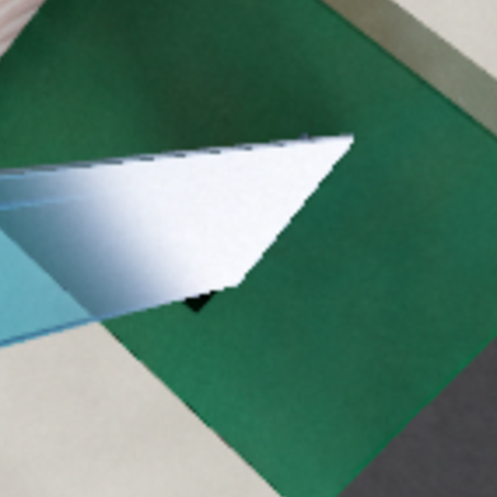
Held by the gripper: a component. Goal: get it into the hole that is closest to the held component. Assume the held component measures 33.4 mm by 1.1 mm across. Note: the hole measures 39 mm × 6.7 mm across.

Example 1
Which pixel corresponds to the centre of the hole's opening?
x=249, y=224
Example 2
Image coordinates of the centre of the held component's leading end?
x=293, y=210
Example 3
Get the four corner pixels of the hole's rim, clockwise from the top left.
x=305, y=130, x=338, y=157, x=196, y=314, x=166, y=287
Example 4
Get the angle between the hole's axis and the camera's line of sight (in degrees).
18.1°
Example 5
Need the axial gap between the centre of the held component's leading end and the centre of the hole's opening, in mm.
2.5 mm
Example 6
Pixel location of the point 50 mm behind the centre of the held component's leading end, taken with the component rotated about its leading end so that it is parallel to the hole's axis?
x=219, y=277
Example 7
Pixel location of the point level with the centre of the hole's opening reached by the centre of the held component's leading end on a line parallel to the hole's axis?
x=296, y=207
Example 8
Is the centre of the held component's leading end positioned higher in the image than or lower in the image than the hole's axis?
Higher
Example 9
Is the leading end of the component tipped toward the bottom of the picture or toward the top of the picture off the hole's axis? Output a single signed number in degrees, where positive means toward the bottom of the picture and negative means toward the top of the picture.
6.3
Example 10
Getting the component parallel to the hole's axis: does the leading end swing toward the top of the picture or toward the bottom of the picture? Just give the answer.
Up
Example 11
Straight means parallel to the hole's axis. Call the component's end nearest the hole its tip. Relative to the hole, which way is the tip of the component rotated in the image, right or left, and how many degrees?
Right, 7.5 degrees
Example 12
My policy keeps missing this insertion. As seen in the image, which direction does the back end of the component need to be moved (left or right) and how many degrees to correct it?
Right, 7.5 degrees
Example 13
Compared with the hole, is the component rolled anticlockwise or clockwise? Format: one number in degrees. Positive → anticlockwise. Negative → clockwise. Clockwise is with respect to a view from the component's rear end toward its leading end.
2.9
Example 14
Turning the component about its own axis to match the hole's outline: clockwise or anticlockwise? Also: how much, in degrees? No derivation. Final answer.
Clockwise, 2.9°
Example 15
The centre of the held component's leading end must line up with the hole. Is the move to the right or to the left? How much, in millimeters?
Left, 7.9 mm
